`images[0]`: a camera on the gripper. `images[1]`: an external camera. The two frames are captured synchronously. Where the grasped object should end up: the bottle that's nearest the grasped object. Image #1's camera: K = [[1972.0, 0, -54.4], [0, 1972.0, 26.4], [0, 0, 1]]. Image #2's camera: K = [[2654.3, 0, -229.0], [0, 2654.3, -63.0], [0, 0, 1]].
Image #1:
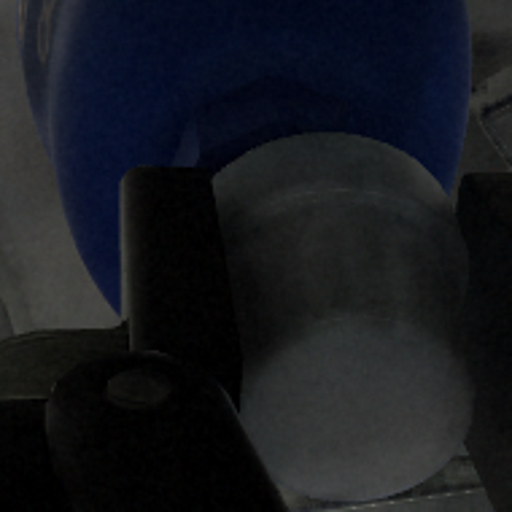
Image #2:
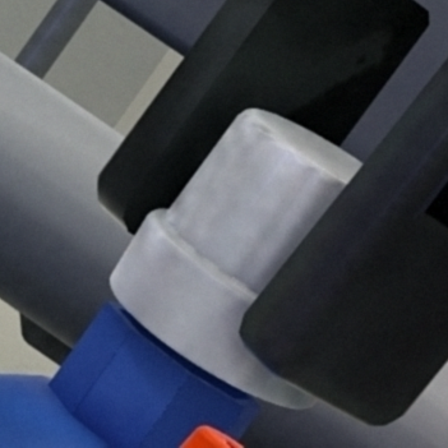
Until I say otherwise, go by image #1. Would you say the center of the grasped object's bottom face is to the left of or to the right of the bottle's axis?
Right

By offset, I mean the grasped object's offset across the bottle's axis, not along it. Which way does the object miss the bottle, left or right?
right

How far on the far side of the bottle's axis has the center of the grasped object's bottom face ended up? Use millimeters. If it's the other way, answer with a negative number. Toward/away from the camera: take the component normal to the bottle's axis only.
2.2

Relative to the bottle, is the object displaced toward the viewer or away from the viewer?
Away from the viewer

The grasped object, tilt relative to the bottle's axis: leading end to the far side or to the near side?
Near side

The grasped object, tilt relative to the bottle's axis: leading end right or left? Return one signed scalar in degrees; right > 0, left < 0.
0
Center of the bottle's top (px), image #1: (280, 220)
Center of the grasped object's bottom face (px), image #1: (317, 249)
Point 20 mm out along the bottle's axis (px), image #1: (301, 324)
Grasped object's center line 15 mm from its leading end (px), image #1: (340, 349)
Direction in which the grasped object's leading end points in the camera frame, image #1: [0.04, -0.45, 0.89]
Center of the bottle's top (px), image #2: (184, 353)
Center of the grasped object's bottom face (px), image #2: (209, 342)
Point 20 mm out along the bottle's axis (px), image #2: (293, 199)
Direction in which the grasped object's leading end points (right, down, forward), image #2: [-0.48, 0.86, 0.19]
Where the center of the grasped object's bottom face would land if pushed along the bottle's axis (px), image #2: (194, 364)
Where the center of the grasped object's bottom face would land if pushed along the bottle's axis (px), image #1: (314, 235)

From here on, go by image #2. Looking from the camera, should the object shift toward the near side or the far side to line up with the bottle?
Far side

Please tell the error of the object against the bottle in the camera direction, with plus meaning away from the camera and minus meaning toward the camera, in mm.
-3.1 mm
